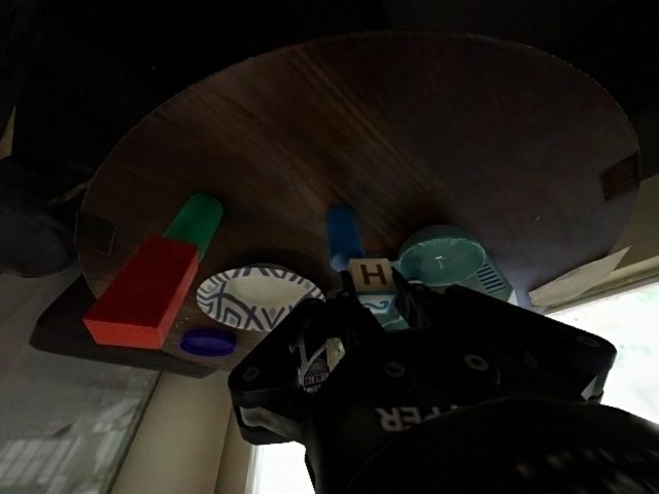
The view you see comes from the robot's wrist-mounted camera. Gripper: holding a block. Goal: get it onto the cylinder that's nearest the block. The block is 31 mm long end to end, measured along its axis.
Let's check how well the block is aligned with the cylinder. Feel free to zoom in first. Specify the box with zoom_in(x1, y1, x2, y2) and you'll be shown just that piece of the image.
zoom_in(310, 240, 420, 350)
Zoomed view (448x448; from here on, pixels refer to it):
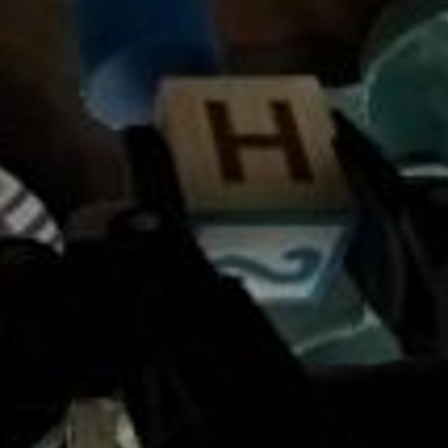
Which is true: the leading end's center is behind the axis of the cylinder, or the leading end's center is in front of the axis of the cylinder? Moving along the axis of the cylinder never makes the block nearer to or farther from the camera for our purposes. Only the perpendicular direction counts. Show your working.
Leading end at (223, 124), cylinder at (154, 90)
Gap along the axis ≈ 8.2 mm
Pushed straight on, it lands at (216, 92)
Its miss has a component of 13.9 px away from the viewer
Scale that way ≈ 3.12 px/mm
Offset = 13.9 / 3.12 = 4.5 mm
Answer: behind
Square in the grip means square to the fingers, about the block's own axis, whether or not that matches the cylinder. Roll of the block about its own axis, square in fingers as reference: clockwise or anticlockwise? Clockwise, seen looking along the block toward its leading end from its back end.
clockwise
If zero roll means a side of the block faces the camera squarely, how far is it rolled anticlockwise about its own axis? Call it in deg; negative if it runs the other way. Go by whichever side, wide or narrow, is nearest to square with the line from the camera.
-19
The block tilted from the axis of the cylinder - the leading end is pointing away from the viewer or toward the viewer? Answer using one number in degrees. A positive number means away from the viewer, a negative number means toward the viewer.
1
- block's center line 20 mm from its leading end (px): (244, 210)
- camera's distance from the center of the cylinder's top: 17.5 cm
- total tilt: 1 degree
